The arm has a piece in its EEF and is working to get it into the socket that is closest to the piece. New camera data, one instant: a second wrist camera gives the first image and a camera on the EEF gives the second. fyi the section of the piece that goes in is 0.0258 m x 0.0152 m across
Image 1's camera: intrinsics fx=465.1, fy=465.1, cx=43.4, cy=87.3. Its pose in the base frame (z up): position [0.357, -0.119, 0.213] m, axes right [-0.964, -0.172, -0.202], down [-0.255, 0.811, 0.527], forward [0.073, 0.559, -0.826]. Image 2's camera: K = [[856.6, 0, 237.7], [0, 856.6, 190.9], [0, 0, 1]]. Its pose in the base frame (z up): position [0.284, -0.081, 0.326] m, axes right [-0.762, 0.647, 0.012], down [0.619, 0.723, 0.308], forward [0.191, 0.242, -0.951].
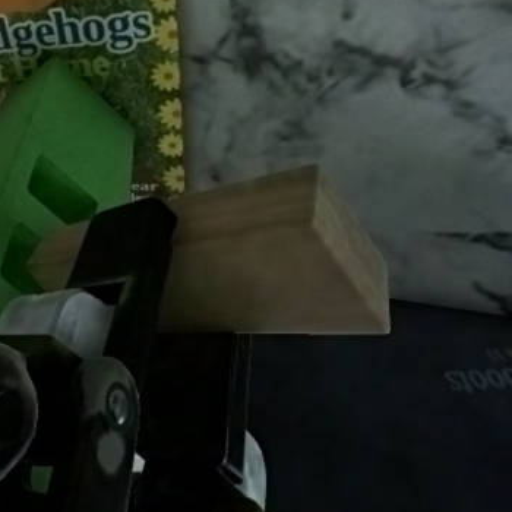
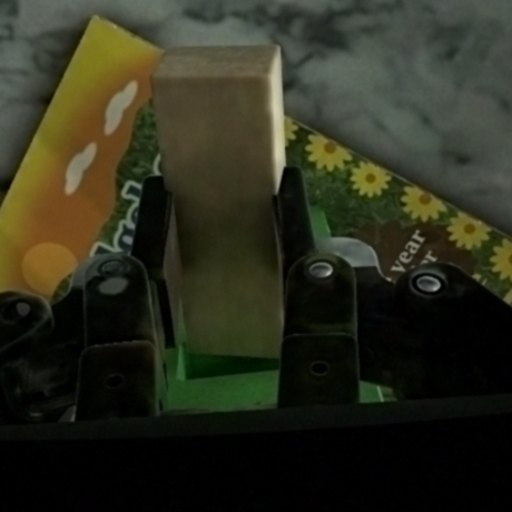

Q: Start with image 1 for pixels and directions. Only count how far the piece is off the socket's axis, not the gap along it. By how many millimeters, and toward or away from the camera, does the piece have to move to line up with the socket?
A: 1.0 mm away from the camera.
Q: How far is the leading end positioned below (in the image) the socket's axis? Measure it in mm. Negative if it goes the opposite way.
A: 3.0
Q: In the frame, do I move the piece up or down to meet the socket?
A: up
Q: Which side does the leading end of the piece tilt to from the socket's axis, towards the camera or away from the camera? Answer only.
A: Away
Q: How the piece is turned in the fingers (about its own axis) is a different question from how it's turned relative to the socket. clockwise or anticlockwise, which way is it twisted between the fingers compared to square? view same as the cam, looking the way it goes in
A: clockwise
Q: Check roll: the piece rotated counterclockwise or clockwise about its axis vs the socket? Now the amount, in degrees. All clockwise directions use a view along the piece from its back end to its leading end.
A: 12.0° clockwise
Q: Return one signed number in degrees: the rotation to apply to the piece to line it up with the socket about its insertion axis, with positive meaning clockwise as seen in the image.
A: -12.0
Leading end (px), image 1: [62, 280]
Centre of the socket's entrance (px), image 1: [46, 275]
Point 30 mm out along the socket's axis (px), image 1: [123, 237]
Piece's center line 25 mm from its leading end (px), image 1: [128, 269]
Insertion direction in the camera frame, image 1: [-0.67, 0.54, 0.51]
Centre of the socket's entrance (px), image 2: [237, 354]
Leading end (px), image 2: [241, 337]
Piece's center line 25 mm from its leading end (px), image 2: [231, 258]
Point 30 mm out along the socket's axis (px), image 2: [222, 247]
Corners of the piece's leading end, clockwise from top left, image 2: [198, 316], [294, 320], [286, 360], [186, 355]
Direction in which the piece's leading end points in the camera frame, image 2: [0.09, 0.85, 0.52]
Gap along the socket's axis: 6.0 mm
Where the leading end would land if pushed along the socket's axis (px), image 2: [244, 358]
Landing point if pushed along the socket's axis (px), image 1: [48, 286]
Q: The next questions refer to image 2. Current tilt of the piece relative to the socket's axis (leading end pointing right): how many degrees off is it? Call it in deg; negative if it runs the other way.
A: -1.0
